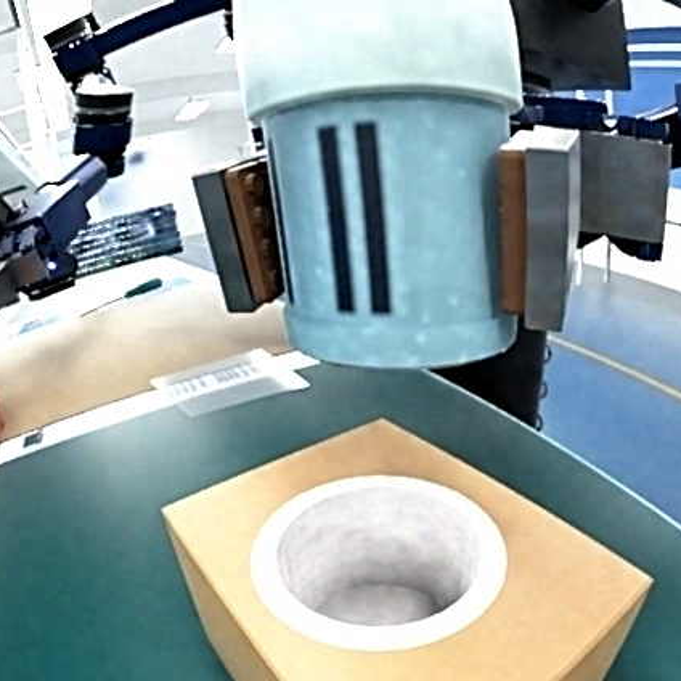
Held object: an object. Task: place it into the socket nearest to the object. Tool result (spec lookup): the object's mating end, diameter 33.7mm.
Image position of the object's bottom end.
(401, 330)
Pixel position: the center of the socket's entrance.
(378, 546)
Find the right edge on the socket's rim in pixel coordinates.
(482, 546)
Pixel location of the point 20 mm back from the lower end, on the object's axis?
(392, 196)
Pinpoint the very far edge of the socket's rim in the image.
(380, 486)
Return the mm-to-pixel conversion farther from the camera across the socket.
3.9
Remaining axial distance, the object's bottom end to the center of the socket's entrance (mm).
33.9 mm
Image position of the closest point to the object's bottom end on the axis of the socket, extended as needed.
(371, 351)
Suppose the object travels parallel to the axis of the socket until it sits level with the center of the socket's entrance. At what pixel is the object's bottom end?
(402, 512)
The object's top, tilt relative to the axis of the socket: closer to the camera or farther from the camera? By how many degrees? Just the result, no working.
0°
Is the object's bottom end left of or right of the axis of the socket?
right
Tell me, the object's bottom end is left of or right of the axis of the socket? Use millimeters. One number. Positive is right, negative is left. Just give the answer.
+4.3
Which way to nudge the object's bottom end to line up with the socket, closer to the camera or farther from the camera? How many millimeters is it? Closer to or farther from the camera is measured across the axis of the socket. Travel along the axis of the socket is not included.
9.3 mm closer
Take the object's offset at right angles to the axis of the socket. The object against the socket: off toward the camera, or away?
away
